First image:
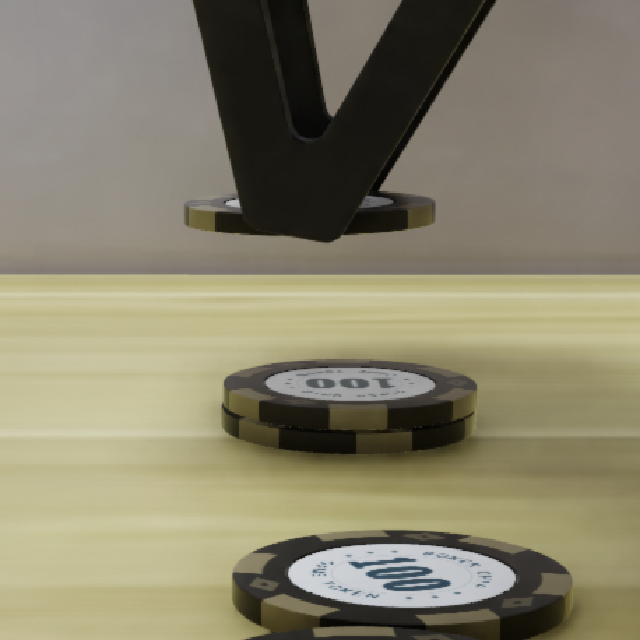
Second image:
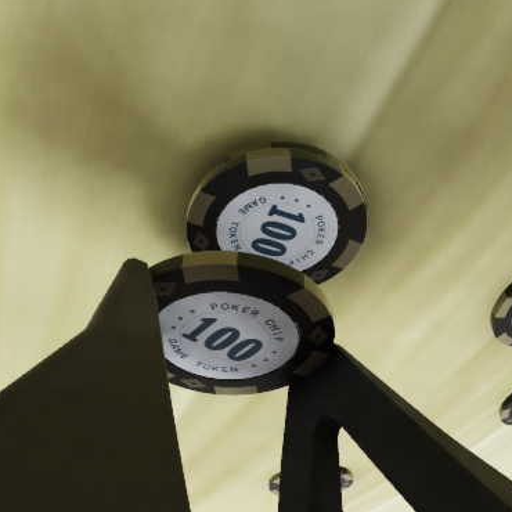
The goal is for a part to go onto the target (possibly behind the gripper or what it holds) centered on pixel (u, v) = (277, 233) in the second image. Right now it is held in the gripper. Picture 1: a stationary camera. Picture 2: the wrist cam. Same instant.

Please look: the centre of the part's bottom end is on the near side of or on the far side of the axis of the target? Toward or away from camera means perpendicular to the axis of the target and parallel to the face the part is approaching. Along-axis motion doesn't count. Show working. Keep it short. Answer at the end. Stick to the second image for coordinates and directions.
The second image: leading end at (225, 327), target at (277, 233)
The first image: leading end at (309, 222), target at (349, 382)
Let g be the gap along the axis, d the offset away from the second image's camera, and s the offset to the right in the second image
s ≈ -10.9 mm
In the second image it looks 16.8 mm out along the axis: 0.66 g + 0.75 d + 0.06 s = 16.8
In the first image it looks 25.6 mm out along the axis: 0.98 g - 0.09 d - 0.18 s = 25.6
Solving: g = 24.3 mm, d = 1.9 mm
Answer: far side
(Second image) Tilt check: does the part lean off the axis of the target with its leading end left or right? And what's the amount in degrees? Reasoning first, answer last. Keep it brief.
Leading end at (225, 327)
10 mm back along its center line: (222, 371)
If it were straight, that would be at (224, 371)
The difference has a component of 1.8 px left
At about 5.73 px/mm, that's 1.8 / 5.73 = 0.3 mm
Its tail end leans asin(0.3 / 10) = 2° that way, so its leading end points right
Answer: right, 2°
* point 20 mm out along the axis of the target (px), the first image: (351, 257)
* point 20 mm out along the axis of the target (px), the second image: (283, 302)
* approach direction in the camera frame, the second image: [0.00, -0.58, 0.82]
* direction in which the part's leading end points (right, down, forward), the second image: [0.04, -0.58, 0.81]
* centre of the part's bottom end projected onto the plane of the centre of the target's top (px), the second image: (228, 241)
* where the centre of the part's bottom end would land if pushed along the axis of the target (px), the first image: (307, 371)
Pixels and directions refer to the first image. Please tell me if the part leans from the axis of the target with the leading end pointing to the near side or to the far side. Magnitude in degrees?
near side, 1°
